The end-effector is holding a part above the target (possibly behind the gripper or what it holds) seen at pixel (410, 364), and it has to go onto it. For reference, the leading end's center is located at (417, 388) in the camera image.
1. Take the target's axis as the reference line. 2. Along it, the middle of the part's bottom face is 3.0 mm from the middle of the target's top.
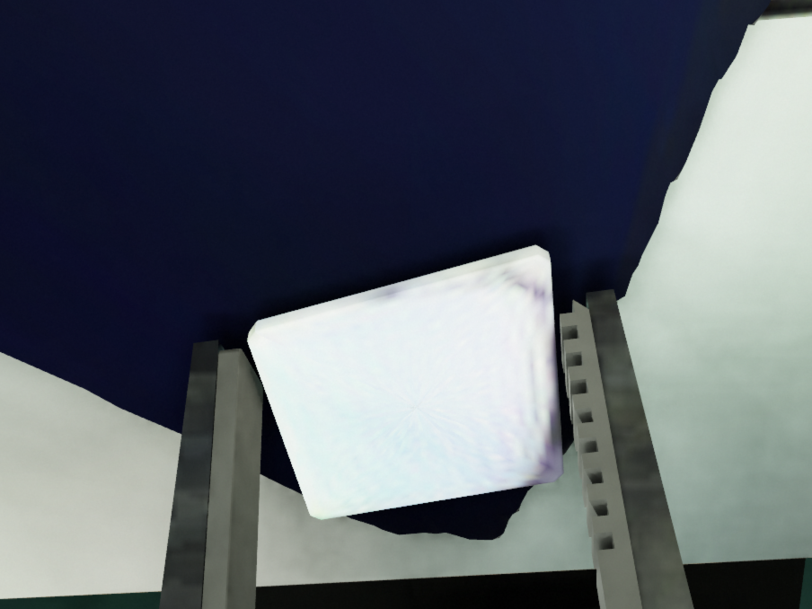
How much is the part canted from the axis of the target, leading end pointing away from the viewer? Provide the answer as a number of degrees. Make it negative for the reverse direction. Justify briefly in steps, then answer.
If it were straight, the part would be seen about 40° from end-on
It's seen about 41° from end-on
Its rear end leans 41 - 40 = 1° away from the viewer, so its leading end points toward the viewer
Answer: -1
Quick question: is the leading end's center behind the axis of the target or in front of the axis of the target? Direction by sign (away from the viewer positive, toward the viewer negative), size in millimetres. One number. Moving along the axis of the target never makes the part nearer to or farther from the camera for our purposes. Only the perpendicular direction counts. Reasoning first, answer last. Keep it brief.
Leading end at (417, 388), target at (410, 364)
Gap along the axis ≈ 3.0 mm
Pushed straight on, it lands at (417, 375)
Its miss has a component of 11.2 px away from the viewer
Scale that way ≈ 5.28 px/mm
Offset = 11.2 / 5.28 = 2.1 mm
Answer: 2.1
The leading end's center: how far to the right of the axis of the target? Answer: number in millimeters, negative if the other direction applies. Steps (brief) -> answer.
Leading end at (417, 388), target at (410, 364)
Gap along the axis ≈ 3.0 mm
Pushed straight on, it lands at (417, 375)
Its miss has a component of 6.1 px to the right
Scale that way ≈ 6.82 px/mm
Offset = 6.1 / 6.82 = 0.9 mm
Answer: 0.9
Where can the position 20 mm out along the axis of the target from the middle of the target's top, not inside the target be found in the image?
(412, 461)
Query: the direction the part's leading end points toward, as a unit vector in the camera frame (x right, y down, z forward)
[-0.01, -0.61, 0.80]
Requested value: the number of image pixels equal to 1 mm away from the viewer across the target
5.3
